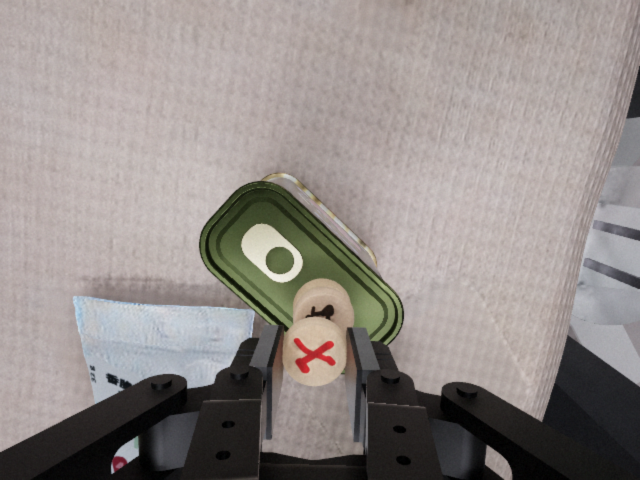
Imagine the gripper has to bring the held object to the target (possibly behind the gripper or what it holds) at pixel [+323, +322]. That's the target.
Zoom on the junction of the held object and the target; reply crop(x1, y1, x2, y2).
crop(250, 260, 380, 390)
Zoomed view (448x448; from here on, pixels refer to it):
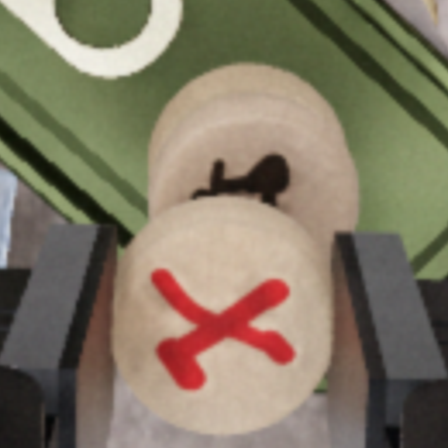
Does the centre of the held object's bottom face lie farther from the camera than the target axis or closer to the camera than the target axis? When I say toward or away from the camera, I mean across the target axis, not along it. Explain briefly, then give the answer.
Leading end at (223, 295), target at (254, 214)
Gap along the axis ≈ 7.7 mm
Pushed straight on, it lands at (223, 265)
Its miss has a component of 51.0 px farther from the camera
Scale that way ≈ 8.2 px/mm
Offset = 51.0 / 8.2 = 6.2 mm
Answer: farther
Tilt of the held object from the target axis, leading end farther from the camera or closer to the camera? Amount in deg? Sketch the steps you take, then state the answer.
Leading end at (223, 295)
10 mm back along its center line: (222, 332)
If it were straight, that would be at (222, 337)
The difference has a component of 4.4 px closer to the camera
At about 8.99 px/mm, that's 4.4 / 8.99 = 0.5 mm
Its rear end leans asin(0.5 / 10) = 3° that way, so its leading end points farther from the camera
Answer: farther, 3 deg
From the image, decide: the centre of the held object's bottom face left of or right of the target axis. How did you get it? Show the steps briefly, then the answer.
Leading end at (223, 295), target at (254, 214)
Gap along the axis ≈ 7.7 mm
Pushed straight on, it lands at (223, 265)
Its miss has a component of 30.9 px left
Scale that way ≈ 8.72 px/mm
Offset = 30.9 / 8.72 = 3.5 mm
Answer: left
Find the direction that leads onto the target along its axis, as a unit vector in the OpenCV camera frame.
[0.00, -0.19, 0.98]
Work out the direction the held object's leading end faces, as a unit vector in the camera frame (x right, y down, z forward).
[0.00, -0.15, 0.99]
